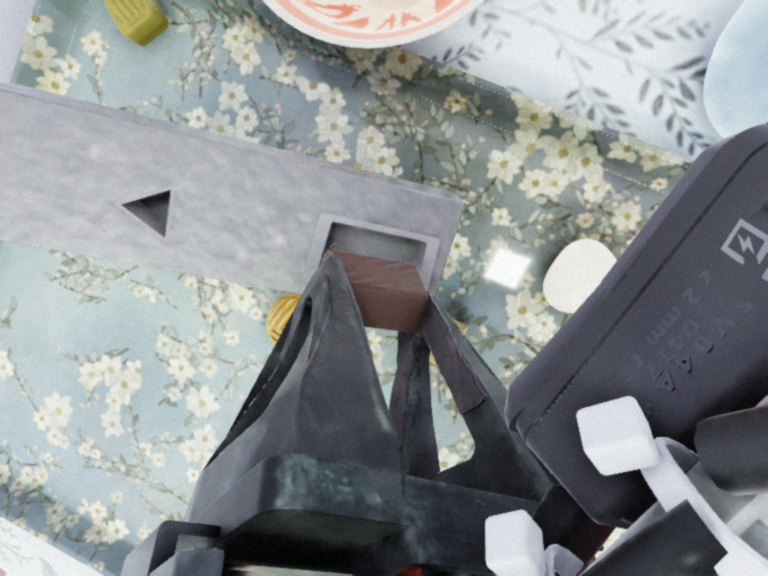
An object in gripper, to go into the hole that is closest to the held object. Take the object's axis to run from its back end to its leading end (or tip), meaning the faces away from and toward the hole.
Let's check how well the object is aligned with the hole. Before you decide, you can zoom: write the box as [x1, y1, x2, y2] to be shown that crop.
[250, 120, 460, 330]
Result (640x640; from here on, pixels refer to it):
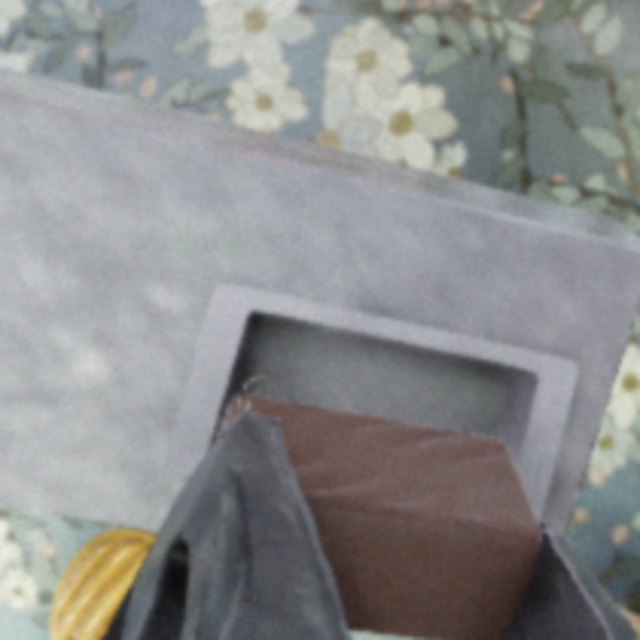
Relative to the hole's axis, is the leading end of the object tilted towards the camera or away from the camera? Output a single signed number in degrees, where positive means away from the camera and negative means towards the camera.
-12
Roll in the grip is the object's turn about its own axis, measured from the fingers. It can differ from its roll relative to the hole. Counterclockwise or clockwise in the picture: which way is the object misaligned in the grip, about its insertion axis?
counterclockwise
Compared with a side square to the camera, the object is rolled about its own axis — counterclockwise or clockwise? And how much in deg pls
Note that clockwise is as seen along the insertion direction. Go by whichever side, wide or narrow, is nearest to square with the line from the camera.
Clockwise, 29°
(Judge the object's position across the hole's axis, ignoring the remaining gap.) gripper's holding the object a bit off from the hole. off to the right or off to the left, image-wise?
to the left
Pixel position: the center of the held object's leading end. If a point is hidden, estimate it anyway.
[352, 463]
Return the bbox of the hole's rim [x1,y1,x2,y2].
[206, 306, 549, 518]
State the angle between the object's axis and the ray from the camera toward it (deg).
34°
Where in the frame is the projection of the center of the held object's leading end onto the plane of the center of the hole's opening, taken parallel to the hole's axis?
[341, 431]
